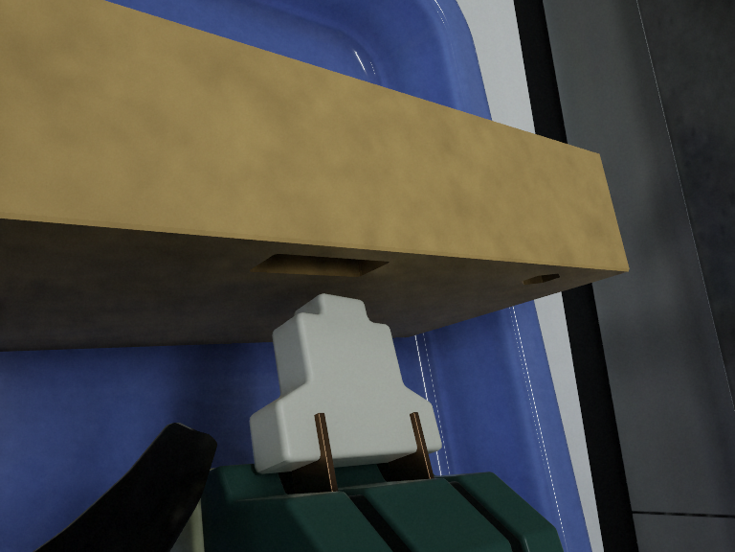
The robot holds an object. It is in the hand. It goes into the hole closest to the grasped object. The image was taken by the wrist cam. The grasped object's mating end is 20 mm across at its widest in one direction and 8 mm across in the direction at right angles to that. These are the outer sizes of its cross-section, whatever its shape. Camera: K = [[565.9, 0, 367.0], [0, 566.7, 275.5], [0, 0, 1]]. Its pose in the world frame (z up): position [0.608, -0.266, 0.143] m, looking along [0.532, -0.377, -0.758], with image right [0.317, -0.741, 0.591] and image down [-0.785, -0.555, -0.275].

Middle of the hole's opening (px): (321, 266)
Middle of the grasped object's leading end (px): (328, 305)
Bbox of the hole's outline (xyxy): [247, 253, 391, 277]
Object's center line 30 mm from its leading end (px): (364, 489)
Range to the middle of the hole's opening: 8.9 cm
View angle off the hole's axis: 74°
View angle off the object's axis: 67°
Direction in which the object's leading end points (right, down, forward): [-0.20, -0.88, 0.43]
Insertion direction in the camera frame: [-0.14, -0.96, 0.24]
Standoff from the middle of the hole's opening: 4.5 mm
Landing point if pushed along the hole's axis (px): (325, 279)
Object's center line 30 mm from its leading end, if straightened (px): (351, 490)

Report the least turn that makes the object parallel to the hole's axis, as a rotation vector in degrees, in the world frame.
[6, -10, 4]

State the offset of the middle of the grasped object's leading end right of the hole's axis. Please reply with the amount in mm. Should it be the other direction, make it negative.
0.3

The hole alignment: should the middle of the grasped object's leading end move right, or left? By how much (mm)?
Left, 0.3 mm

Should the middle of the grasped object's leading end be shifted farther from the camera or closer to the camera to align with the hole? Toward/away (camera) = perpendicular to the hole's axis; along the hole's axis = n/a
Closer

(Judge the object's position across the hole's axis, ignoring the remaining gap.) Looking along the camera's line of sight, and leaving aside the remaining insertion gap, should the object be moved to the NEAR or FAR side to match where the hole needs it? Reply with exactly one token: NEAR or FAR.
NEAR

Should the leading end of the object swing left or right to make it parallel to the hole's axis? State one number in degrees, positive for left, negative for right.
-4

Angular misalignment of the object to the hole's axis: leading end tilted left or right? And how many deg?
Left, 4°

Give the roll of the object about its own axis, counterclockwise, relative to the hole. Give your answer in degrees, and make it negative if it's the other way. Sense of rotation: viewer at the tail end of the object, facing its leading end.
-8

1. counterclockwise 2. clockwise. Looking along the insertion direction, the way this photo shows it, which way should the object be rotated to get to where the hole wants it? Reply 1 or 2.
1

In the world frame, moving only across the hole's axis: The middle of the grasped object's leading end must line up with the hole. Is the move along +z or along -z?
+z

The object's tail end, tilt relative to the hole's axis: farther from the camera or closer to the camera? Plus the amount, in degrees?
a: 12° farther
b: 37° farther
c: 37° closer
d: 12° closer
d

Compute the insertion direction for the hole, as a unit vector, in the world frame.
[0.84, 0.54, 0.00]

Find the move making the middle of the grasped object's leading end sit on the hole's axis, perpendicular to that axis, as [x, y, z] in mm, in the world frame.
[-2.8, 4.3, 6.9]
